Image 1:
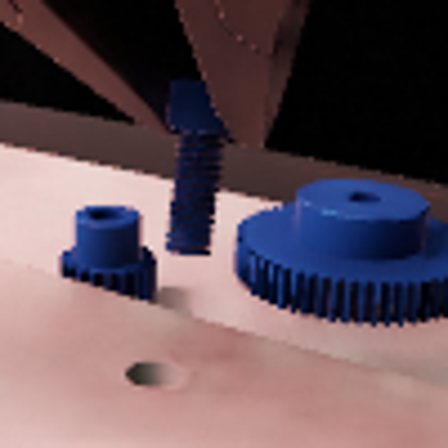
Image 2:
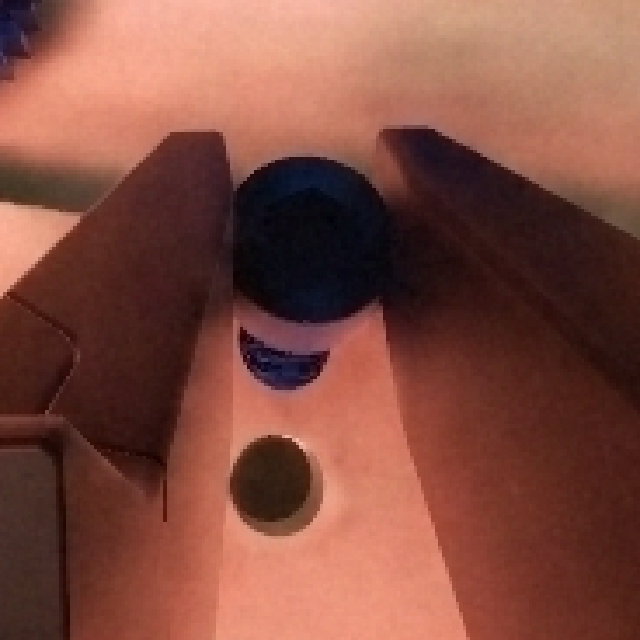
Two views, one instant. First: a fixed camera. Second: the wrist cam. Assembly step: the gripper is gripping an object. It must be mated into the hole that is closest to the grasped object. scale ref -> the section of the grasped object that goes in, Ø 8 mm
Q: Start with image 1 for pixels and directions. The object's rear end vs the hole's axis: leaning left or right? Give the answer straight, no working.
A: Right
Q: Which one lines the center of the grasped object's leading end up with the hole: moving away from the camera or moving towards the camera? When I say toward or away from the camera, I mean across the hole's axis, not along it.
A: Towards
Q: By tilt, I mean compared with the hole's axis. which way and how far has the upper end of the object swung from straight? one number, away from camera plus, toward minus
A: +12°
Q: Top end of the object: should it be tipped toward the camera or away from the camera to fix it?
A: toward
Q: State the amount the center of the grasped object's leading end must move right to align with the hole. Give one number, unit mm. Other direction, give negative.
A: -5.2
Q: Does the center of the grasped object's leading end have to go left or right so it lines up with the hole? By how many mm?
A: 5.2 mm left
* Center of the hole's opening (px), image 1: (153, 373)
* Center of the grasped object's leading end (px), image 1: (187, 252)
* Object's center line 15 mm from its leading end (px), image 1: (199, 162)
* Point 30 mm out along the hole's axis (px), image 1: (155, 193)
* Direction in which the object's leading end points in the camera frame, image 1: [-0.14, 0.98, 0.10]
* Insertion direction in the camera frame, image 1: [-0.07, 0.94, 0.33]
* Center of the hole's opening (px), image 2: (277, 484)
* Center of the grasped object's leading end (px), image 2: (284, 343)
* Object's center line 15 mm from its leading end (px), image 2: (296, 291)
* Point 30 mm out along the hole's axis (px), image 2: (301, 511)
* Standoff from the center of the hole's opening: 16.5 mm
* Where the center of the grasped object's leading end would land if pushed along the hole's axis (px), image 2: (273, 347)
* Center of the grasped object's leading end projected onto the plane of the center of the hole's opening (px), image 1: (185, 341)
